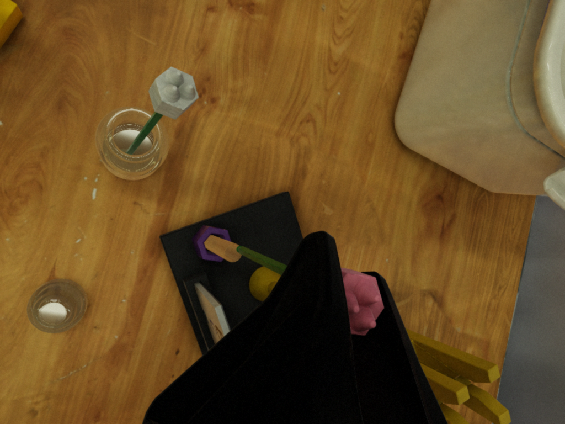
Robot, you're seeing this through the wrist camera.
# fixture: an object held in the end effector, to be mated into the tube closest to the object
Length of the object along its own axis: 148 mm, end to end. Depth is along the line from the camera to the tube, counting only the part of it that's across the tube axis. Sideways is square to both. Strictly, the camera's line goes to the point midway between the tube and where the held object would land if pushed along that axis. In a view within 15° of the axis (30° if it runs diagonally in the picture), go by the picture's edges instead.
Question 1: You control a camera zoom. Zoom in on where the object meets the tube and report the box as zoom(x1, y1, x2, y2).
zoom(180, 200, 280, 300)
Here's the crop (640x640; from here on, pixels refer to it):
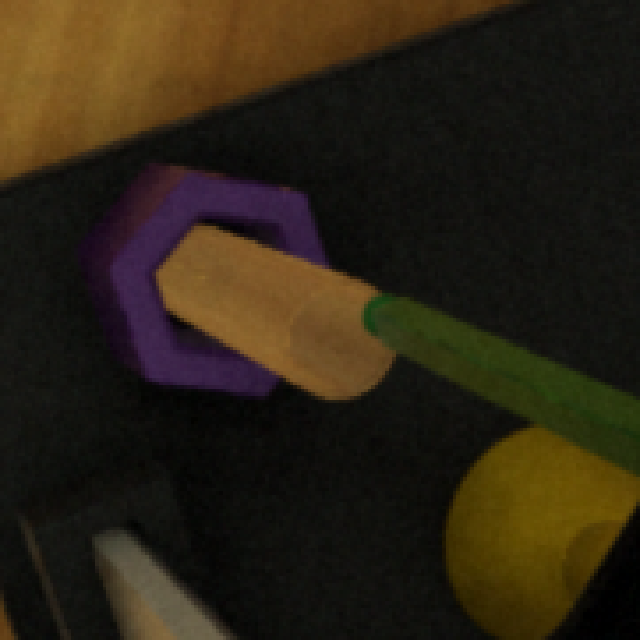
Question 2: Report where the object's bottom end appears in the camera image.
(378, 313)
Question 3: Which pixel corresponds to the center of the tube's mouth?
(340, 338)
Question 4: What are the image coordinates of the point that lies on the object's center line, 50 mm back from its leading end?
(536, 389)
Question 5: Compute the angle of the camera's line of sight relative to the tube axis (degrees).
17°
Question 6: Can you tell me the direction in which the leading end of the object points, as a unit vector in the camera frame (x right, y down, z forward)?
[-0.37, -0.04, 0.93]
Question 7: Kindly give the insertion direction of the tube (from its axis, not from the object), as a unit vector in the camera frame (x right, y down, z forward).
[-0.38, -0.02, 0.92]
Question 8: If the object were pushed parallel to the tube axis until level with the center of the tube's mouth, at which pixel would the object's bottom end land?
(369, 309)
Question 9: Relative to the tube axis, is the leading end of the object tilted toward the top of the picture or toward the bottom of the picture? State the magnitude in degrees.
up, 1°
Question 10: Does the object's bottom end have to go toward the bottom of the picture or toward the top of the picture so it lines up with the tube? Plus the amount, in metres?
down, 0.0039 m
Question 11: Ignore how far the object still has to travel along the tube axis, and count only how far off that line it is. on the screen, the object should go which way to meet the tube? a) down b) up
a
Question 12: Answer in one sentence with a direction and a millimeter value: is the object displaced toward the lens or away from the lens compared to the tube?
It is displaced 1.6 mm away from the lens.
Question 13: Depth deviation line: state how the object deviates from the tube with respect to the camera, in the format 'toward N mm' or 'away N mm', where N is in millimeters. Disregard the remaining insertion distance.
away 1.6 mm
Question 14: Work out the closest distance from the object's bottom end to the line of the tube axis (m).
0.0042 m
